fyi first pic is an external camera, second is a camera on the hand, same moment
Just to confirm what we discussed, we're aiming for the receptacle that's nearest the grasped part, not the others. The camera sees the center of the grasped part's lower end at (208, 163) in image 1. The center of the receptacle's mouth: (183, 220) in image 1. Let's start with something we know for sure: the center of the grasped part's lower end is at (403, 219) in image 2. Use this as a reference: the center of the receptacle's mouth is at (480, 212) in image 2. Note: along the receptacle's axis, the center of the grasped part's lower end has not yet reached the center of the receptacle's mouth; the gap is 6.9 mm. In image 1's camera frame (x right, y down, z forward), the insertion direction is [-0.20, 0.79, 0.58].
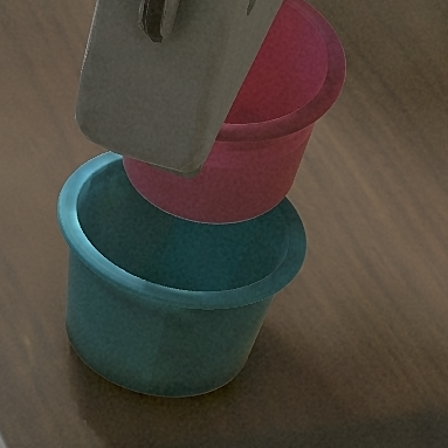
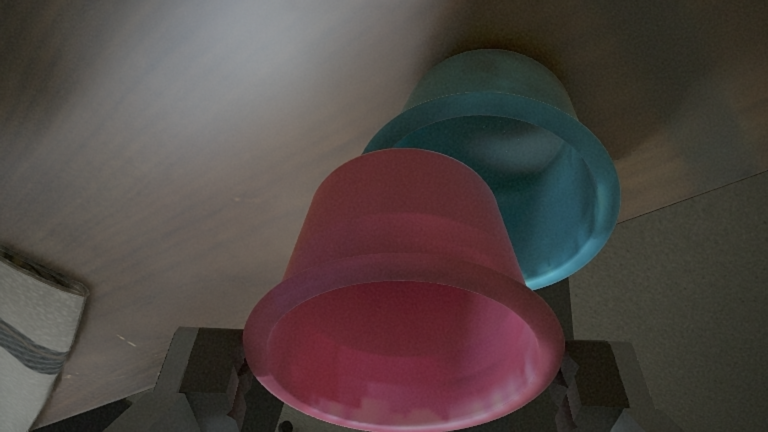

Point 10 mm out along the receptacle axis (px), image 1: (190, 193)
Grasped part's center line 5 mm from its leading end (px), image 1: (210, 151)
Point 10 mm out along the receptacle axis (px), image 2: (478, 237)
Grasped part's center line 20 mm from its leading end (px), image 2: (402, 275)
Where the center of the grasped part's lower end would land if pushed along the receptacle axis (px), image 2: (407, 203)
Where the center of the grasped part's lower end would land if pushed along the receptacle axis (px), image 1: (204, 181)
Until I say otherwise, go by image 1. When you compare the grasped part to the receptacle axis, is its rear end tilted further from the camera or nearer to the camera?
Nearer
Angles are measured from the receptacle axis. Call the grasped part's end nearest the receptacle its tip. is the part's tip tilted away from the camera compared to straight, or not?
yes
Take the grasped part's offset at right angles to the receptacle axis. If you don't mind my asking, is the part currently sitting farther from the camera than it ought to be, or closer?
farther
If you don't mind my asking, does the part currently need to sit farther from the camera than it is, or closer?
closer
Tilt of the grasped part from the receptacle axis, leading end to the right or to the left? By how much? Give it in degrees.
3° right
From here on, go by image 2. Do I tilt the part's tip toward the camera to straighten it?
No.
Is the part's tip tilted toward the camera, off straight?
Yes.
